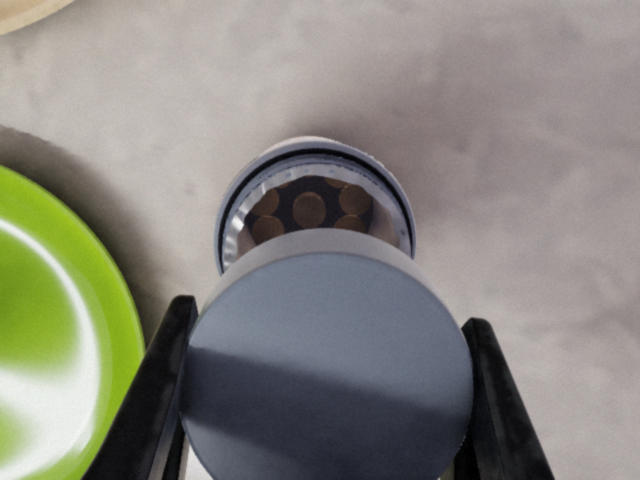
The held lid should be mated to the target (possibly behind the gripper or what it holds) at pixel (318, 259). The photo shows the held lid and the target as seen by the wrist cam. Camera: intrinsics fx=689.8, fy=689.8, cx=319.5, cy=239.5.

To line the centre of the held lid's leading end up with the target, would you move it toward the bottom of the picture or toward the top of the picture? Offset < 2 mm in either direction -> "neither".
Up

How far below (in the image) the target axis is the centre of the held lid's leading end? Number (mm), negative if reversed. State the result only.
14

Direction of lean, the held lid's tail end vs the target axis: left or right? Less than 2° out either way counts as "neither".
neither

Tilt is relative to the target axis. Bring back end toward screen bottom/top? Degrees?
Toward screen top, 3°

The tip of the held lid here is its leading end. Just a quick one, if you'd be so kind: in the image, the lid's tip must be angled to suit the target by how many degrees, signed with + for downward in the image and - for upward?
+3°
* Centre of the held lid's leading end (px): [324, 355]
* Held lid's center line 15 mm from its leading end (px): [326, 389]
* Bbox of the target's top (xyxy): [222, 165, 412, 350]
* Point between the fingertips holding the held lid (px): [329, 322]
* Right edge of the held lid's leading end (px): [454, 355]
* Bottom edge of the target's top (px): [318, 350]
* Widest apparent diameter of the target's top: 189 px
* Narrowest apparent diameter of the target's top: 183 px
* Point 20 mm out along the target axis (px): [321, 279]
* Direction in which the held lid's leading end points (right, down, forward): [-0.01, -0.22, 0.98]
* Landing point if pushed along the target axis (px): [320, 323]
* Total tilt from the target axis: 4°
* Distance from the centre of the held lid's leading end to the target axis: 14 mm
